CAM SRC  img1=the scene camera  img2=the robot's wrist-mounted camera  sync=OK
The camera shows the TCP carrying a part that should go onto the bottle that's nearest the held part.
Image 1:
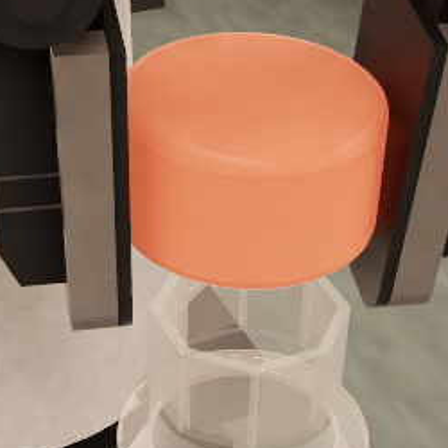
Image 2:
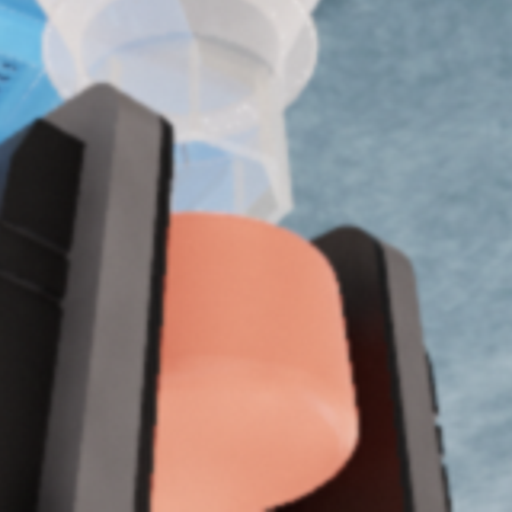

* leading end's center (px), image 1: (246, 219)
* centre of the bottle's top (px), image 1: (251, 306)
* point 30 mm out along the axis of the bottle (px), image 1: (265, 82)
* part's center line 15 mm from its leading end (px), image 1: (252, 102)
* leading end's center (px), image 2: (187, 292)
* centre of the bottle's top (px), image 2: (181, 202)
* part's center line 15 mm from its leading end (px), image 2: (193, 441)
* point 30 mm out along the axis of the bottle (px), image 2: (185, 489)
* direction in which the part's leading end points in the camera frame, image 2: [-0.07, -0.69, 0.72]
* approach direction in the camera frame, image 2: [-0.05, -0.70, 0.71]
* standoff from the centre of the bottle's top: 11.7 mm
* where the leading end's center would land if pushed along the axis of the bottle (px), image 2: (185, 193)
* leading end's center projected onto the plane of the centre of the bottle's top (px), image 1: (242, 299)
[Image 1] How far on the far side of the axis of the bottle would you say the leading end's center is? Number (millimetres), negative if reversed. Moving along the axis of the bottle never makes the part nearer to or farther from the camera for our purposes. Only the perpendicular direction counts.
1.3
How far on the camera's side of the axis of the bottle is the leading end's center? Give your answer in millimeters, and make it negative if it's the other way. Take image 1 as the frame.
-1.3
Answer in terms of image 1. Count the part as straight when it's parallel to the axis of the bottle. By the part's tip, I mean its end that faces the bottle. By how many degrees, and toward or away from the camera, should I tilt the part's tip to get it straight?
1.6 degrees, away from the camera.
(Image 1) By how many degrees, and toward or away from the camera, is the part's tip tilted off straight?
1.6 degrees, toward the camera.
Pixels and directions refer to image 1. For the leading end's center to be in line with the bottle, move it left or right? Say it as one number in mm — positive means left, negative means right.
-1.1
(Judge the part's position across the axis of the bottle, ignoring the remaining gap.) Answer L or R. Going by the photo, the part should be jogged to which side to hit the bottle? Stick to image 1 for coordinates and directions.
R
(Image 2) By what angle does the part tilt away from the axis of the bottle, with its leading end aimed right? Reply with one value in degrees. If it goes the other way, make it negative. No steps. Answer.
-1.0
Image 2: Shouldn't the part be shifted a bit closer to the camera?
No
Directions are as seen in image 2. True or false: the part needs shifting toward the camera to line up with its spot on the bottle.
False
